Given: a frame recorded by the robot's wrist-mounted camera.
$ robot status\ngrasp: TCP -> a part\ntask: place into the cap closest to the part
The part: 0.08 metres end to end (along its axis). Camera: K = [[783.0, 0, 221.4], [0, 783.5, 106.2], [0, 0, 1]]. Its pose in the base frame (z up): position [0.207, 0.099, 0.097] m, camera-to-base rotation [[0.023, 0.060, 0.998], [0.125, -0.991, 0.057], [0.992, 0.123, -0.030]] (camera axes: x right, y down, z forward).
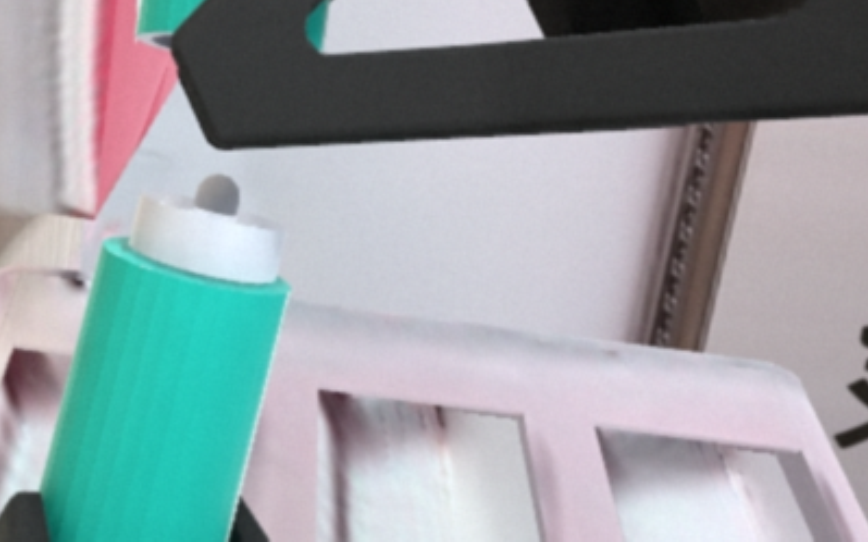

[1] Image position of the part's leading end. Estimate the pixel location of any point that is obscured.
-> [223, 174]
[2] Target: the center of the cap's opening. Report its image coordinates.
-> [228, 50]
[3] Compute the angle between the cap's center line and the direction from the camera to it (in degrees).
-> 83°
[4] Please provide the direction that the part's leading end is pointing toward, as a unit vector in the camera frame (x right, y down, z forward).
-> [0.25, -0.97, 0.03]
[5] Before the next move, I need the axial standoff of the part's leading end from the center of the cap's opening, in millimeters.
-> 16.6 mm
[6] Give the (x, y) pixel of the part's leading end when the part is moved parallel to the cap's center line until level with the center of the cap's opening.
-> [240, 49]
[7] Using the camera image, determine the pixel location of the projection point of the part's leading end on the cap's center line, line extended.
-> [211, 172]
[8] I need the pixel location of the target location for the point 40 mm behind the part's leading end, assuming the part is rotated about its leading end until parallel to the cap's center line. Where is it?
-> [179, 484]
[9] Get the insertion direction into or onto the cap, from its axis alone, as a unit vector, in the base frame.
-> [0.00, 1.00, 0.01]
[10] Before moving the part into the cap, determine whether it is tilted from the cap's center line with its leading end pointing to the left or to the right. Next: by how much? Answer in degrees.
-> Right, 6°
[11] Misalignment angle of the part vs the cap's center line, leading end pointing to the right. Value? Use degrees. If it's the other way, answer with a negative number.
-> +6
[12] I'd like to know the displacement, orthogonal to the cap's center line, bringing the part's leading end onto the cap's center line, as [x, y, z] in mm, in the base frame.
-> [2.2, 0.0, -1.6]
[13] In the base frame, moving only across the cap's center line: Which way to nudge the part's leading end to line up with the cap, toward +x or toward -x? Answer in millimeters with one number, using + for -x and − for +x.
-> -2.2
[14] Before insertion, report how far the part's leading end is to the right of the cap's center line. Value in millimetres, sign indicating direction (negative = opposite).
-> +1.5
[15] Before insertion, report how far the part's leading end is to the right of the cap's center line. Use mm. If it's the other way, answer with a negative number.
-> +1.5
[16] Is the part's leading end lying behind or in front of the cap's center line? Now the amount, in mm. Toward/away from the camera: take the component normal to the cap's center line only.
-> Hard to tell from this view: probably between 9.0 mm in front and 1.0 mm behind. I'd look again from closer, or from another side.
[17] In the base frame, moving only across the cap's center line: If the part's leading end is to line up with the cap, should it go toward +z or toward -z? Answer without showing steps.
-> -z
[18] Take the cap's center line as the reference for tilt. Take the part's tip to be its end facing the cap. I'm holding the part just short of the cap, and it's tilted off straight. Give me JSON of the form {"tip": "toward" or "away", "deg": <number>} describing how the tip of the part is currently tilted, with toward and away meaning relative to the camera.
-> {"tip": "toward", "deg": 2}
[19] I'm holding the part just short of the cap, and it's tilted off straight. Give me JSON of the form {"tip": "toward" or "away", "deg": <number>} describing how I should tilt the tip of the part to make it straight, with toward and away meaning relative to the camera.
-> {"tip": "away", "deg": 2}
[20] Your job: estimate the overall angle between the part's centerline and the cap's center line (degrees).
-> 6°
